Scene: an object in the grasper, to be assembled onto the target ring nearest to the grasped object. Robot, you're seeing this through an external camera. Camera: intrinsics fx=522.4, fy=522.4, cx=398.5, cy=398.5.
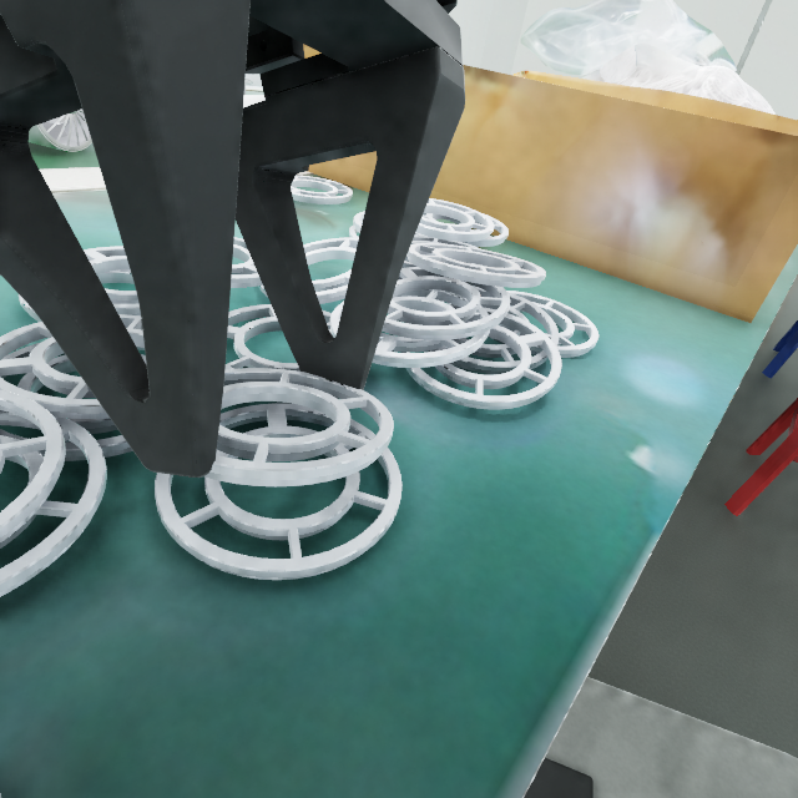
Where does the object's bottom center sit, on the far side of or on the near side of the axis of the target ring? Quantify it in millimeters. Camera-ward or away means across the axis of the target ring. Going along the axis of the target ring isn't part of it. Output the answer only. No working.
far side, 6.2 mm

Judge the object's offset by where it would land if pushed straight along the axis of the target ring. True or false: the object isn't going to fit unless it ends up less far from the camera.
True

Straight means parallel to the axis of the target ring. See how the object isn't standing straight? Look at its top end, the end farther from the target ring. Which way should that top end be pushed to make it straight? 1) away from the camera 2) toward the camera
2

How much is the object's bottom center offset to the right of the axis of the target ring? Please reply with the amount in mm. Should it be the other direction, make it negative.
-2.8

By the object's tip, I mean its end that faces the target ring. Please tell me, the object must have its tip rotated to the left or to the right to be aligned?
To the right.

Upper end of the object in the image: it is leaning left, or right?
right

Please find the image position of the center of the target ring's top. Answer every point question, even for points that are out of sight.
(285, 471)

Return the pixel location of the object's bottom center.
(273, 426)

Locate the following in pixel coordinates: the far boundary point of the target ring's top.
(286, 402)

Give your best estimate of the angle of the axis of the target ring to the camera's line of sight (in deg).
47°

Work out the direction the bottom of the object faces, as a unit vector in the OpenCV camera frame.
[-0.14, 0.92, 0.36]

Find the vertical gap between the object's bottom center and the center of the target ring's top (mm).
7.5 mm

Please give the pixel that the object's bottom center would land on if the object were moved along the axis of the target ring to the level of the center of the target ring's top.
(272, 452)
